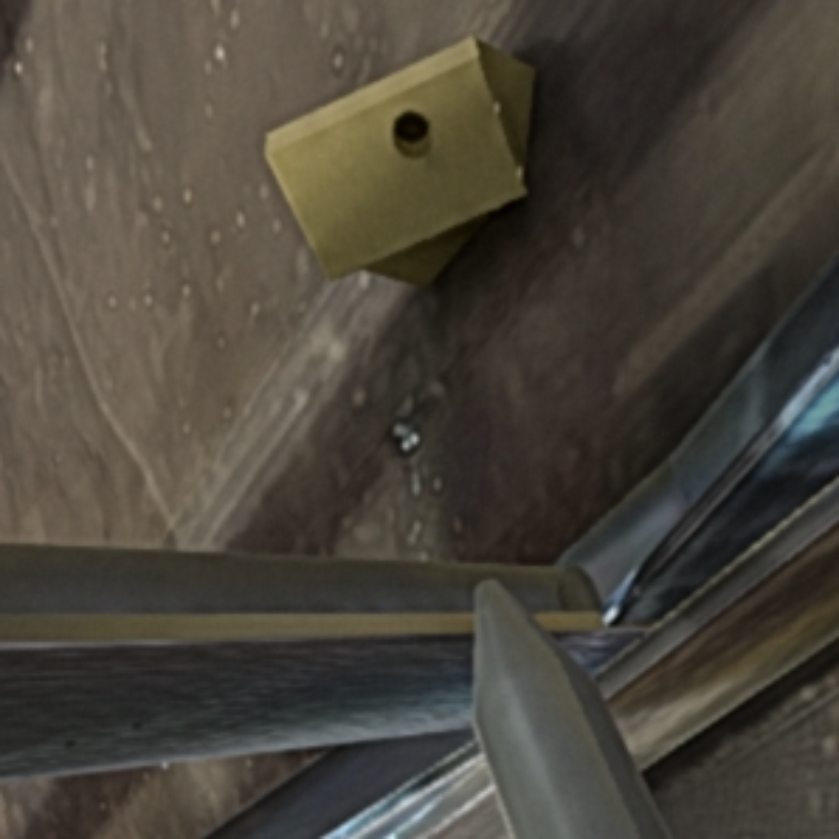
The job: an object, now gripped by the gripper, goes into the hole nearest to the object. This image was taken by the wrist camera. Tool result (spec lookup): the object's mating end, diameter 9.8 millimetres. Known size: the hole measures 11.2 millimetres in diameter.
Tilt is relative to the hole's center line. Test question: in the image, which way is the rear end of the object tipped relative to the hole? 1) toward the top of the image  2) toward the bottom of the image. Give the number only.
1
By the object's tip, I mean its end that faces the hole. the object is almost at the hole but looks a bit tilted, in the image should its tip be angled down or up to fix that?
its tip should be angled up.
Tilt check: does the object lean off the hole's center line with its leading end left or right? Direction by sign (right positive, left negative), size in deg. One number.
-7
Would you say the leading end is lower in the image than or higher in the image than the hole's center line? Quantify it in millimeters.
0.3 mm lower
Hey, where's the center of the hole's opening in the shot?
[412, 135]
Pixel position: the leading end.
[487, 589]
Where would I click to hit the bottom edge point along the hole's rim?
[415, 159]
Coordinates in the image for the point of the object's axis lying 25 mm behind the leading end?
[523, 677]
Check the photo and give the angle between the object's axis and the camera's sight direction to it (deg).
31
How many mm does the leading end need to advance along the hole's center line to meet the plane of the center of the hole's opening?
Unclear when looking along the axis: about 195 to 236 mm. A side view would help.
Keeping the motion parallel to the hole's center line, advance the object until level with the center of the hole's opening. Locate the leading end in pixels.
[414, 136]
